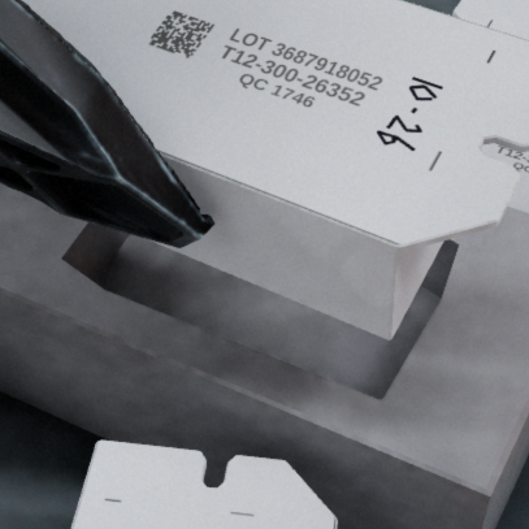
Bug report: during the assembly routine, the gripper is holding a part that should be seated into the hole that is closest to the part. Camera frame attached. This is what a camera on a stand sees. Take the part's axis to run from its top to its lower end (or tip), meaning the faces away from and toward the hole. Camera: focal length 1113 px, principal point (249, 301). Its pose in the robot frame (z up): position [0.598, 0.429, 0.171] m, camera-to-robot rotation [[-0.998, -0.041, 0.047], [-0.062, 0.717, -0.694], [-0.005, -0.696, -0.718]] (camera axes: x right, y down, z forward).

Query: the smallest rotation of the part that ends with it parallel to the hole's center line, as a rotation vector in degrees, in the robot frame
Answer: [14, -3, 0]

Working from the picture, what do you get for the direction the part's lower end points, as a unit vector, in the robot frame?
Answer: [-0.06, -0.23, -0.97]

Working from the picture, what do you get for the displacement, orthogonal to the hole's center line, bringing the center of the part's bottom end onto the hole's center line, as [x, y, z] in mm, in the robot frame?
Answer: [0.9, -7.2, 0.0]

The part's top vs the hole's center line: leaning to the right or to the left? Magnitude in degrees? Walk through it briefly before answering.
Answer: Lower end at (264, 172)
20 mm back along its center line: (255, 90)
If it were straight, that would be at (265, 68)
The difference has a component of 9.1 px to the left
At about 6.72 px/mm, that's 9.1 / 6.72 = 1.4 mm
Its top leans asin(1.4 / 20) = 4° that way, so its lower end points to the right
So: Left, 4 degrees

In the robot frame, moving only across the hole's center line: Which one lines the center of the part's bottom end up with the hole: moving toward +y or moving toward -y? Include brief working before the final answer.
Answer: Move to the right ≈ -0.5 mm, along [-1.00, -0.05, 0.00]
Move further from the camera ≈ 7.3 mm, along [0.05, -1.00, 0.00]
y: -0.5 × -0.05 + 7.3 × -1.0 = -7.3 mm
So: -y

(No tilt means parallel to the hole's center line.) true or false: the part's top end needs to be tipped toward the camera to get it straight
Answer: false

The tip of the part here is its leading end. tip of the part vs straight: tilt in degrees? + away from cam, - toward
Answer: +13°

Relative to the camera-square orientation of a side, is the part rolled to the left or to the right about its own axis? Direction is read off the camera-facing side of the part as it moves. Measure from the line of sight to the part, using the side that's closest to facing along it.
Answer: Left

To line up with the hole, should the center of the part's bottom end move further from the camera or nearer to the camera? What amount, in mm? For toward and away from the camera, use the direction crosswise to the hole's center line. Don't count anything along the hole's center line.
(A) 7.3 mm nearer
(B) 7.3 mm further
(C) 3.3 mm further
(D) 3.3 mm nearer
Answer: B

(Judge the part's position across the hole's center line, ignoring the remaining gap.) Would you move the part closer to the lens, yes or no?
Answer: No

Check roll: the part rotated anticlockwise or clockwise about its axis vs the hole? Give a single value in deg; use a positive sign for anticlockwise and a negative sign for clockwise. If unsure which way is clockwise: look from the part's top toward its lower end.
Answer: 0
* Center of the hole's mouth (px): (261, 250)
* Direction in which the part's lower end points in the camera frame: [0.07, 0.51, 0.86]
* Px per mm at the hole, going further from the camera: 3.7
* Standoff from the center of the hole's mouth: 24.2 mm
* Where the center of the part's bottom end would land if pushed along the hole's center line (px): (263, 278)
